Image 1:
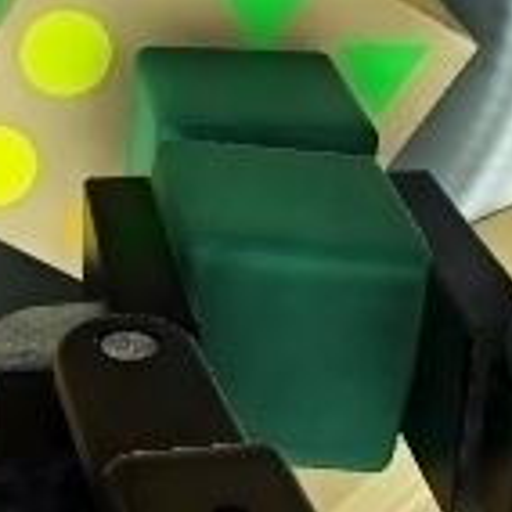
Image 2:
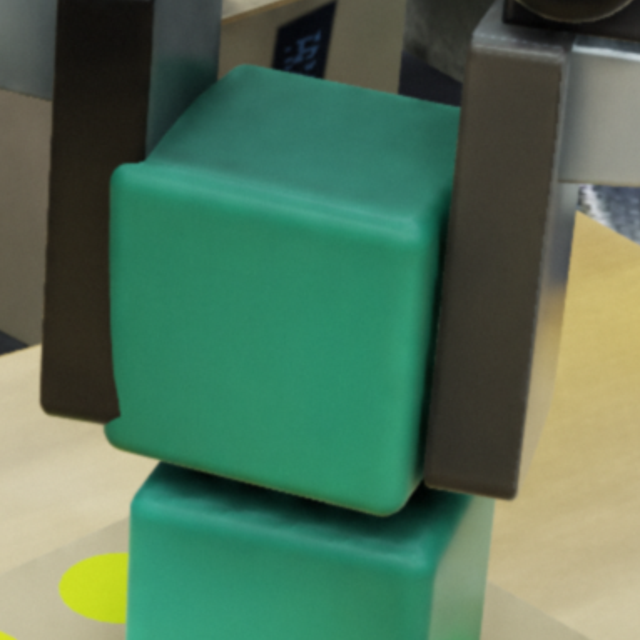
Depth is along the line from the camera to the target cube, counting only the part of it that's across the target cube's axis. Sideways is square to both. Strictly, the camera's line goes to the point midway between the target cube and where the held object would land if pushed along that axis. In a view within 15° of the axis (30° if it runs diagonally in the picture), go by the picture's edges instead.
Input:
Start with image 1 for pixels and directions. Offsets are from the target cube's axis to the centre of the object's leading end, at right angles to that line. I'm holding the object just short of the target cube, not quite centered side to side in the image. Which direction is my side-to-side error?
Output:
Leftward.

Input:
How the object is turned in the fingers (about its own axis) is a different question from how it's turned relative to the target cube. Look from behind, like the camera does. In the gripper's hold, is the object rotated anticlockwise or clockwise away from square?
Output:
It's rotated clockwise by 7 degrees.

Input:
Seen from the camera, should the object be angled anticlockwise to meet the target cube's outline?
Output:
Yes
